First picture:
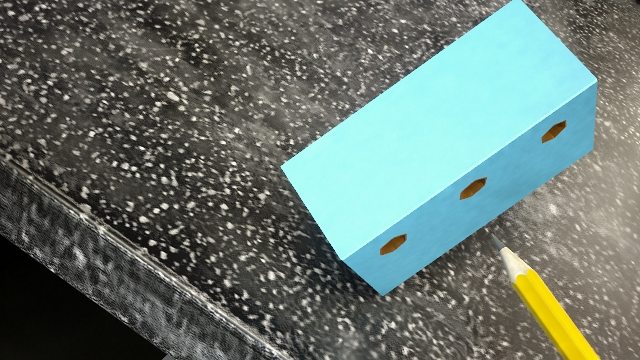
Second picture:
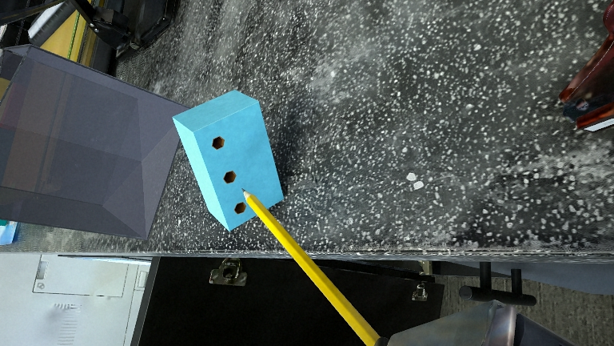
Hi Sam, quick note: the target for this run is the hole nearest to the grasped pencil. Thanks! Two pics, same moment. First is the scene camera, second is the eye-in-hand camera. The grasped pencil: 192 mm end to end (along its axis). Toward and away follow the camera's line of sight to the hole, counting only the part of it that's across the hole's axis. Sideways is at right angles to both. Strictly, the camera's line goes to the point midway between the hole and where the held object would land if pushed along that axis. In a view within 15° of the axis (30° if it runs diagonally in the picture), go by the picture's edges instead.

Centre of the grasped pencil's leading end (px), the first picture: (491, 233)
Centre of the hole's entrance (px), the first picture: (473, 188)
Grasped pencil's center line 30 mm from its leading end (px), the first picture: (557, 325)
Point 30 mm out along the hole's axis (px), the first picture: (541, 274)
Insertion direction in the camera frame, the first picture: [-0.50, -0.74, 0.44]
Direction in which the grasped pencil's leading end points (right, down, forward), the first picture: [-0.43, -0.73, 0.53]
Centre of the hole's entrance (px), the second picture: (229, 177)
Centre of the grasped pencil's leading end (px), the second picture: (241, 188)
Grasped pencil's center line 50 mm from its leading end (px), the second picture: (277, 229)
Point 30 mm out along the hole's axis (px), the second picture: (252, 195)
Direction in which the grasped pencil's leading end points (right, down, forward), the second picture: [-0.52, -0.44, 0.73]
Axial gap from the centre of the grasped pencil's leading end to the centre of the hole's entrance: 13 mm
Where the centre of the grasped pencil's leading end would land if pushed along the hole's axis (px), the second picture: (232, 180)
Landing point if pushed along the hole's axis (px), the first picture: (463, 197)
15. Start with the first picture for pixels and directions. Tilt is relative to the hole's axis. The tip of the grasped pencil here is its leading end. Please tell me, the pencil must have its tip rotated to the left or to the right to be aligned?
To the left.
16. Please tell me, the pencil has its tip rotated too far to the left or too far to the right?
Too far to the right.
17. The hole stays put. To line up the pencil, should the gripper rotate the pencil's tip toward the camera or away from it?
Rotate the tip 6.0° toward the camera.
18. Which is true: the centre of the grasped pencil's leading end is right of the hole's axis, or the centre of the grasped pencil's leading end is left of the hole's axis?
Left
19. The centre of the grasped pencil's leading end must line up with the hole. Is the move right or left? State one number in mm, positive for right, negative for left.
4
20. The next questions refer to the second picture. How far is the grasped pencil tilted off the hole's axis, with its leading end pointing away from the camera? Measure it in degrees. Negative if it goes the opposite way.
0.5
